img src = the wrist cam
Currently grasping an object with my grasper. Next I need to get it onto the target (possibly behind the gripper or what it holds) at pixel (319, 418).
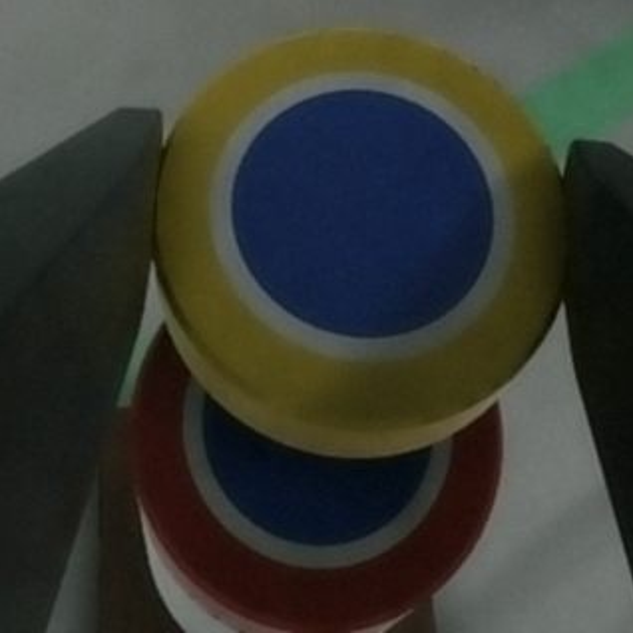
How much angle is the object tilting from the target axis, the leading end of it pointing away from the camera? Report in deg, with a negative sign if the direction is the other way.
3

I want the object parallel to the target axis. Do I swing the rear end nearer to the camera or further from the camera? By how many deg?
Further, 3°

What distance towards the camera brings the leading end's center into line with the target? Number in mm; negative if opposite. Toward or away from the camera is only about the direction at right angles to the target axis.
13.3

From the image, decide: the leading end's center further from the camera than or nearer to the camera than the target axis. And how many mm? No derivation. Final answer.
Further, 13.3 mm
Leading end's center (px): (350, 253)
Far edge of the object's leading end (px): (404, 93)
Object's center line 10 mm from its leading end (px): (359, 217)
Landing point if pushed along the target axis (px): (336, 298)
